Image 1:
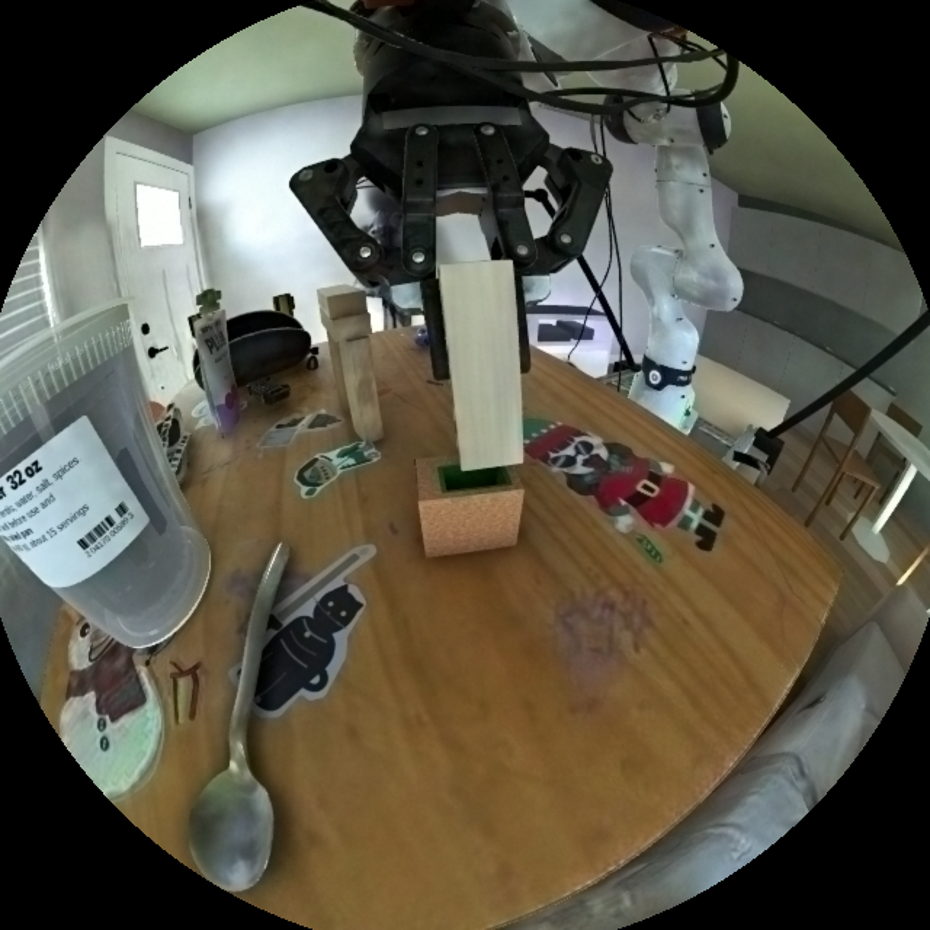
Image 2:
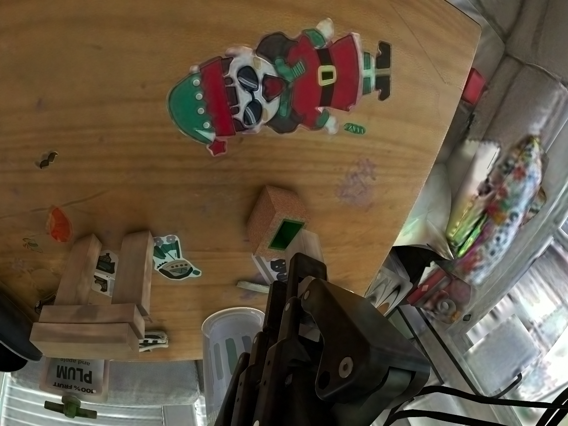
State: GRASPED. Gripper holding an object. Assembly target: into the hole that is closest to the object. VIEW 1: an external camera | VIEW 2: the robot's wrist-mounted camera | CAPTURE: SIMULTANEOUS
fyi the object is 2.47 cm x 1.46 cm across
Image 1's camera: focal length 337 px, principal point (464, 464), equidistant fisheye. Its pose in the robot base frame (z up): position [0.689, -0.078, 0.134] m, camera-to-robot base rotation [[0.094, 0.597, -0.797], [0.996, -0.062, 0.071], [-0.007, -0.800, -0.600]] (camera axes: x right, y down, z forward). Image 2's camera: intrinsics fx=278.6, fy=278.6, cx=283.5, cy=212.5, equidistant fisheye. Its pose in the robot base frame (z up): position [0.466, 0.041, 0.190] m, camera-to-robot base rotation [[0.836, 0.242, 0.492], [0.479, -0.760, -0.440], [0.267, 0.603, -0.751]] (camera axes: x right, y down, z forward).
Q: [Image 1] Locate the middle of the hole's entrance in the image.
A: (473, 475)

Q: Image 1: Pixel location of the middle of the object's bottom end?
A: (489, 459)

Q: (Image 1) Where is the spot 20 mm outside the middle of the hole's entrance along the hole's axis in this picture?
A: (474, 436)

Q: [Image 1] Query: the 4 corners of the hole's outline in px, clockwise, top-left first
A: (442, 467), (498, 461), (507, 483), (446, 490)

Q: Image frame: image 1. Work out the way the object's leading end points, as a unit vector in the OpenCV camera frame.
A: [0.10, 0.89, 0.45]

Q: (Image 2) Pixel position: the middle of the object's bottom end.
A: (300, 242)

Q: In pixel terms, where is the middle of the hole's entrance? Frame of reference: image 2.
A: (286, 235)

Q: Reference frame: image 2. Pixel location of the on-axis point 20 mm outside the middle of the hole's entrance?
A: (293, 254)

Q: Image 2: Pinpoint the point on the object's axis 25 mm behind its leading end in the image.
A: (305, 268)

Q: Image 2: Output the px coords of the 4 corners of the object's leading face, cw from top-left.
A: (300, 227), (318, 234), (300, 256), (283, 250)

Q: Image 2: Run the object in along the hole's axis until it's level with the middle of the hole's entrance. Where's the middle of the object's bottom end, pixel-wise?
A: (295, 231)

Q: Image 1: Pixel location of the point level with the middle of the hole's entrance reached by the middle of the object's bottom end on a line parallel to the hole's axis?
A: (488, 482)

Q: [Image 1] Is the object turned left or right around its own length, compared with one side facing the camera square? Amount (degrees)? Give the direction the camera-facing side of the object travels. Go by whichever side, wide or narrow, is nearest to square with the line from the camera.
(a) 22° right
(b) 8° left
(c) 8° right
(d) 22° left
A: c

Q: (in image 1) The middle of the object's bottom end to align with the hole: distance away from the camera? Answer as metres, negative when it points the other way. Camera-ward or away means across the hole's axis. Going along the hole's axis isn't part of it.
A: +0.0046

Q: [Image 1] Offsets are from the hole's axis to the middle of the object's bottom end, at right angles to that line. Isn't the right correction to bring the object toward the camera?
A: No

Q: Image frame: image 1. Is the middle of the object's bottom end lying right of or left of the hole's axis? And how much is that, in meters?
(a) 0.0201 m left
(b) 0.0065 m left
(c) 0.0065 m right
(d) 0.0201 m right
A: c

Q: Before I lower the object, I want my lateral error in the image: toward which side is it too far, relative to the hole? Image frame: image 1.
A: The right.

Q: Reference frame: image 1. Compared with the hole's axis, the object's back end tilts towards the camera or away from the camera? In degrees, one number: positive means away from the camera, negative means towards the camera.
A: +10

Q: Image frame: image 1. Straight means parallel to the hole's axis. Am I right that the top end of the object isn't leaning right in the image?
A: Yes

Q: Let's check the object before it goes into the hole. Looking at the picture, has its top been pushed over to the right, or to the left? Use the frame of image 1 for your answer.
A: Left

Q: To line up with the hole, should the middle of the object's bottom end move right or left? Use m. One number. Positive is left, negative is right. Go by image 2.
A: +0.0080

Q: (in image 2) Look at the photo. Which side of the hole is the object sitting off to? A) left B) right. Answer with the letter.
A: B
